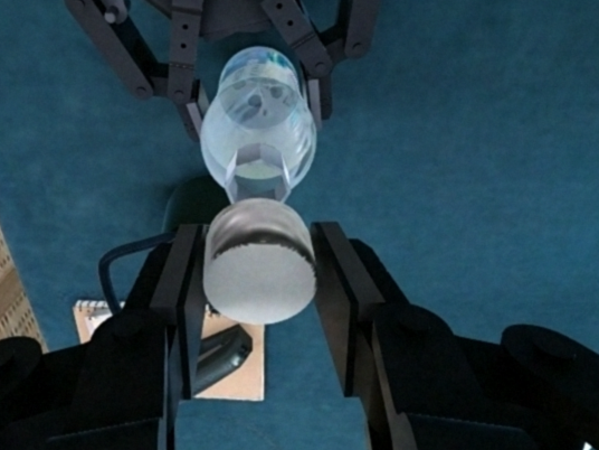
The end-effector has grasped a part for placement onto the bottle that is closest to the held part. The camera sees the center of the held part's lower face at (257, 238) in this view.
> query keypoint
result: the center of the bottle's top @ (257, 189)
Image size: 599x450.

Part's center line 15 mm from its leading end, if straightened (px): (256, 274)
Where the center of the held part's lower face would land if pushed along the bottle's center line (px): (257, 185)
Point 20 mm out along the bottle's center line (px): (257, 220)

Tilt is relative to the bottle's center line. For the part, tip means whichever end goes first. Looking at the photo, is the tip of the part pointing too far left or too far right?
It's pointing too far left.

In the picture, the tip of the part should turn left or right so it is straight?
right

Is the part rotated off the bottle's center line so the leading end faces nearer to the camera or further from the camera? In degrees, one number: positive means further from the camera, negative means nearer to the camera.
-1
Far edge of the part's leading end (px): (256, 275)
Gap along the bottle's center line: 0.0315 m
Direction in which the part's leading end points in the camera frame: [-0.02, -0.45, 0.89]
